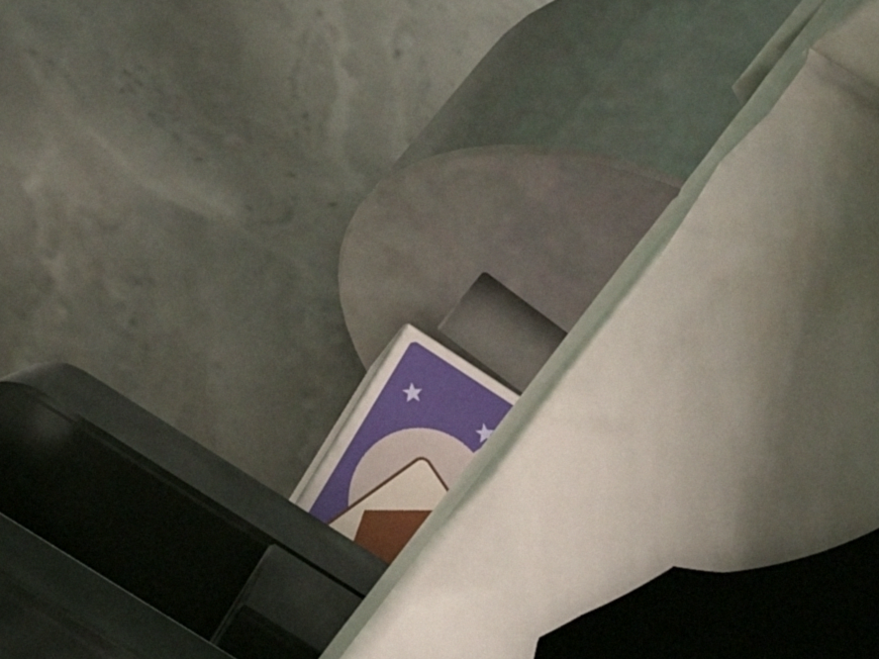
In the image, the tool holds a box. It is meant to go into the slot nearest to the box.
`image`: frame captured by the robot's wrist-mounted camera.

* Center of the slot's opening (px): (612, 415)
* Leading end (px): (537, 438)
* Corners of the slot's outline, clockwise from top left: (484, 270), (808, 512), (728, 546), (436, 328)
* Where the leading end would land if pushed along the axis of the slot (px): (547, 423)
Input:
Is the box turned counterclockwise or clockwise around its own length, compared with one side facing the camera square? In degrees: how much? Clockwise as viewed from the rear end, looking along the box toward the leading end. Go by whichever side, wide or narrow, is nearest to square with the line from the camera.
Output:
13° clockwise
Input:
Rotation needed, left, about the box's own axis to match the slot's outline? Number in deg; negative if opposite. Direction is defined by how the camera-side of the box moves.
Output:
0
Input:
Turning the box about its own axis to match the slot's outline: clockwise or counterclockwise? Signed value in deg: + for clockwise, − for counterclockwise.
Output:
0
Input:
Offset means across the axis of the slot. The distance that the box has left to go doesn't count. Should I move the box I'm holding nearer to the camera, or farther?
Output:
I should move it nearer.
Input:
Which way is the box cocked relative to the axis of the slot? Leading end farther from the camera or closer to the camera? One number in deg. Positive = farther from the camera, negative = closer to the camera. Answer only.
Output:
-2
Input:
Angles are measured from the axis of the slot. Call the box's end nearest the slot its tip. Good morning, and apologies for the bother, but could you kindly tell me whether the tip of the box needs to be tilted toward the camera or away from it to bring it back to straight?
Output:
Away
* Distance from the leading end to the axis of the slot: 13.6 mm
